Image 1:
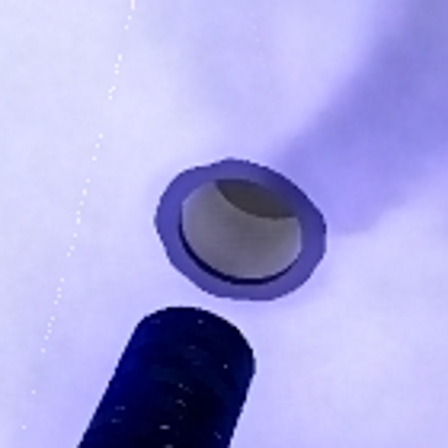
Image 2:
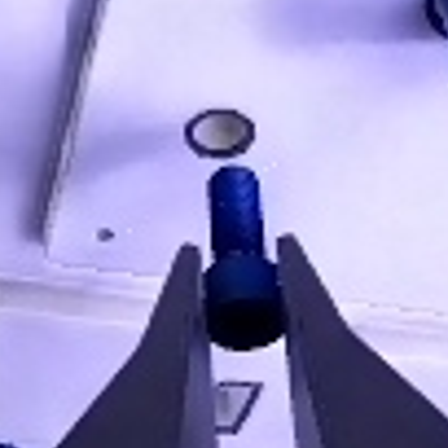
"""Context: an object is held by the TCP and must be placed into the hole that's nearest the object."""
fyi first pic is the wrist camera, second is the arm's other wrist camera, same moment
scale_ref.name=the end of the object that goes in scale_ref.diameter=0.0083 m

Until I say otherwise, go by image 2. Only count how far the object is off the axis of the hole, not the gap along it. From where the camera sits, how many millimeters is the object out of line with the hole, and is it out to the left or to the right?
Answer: 1.3 mm, to the right
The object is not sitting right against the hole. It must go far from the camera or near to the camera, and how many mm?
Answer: Far from the camera, by 1.1 mm.
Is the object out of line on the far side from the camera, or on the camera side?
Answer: On the camera side, 1.1 mm.
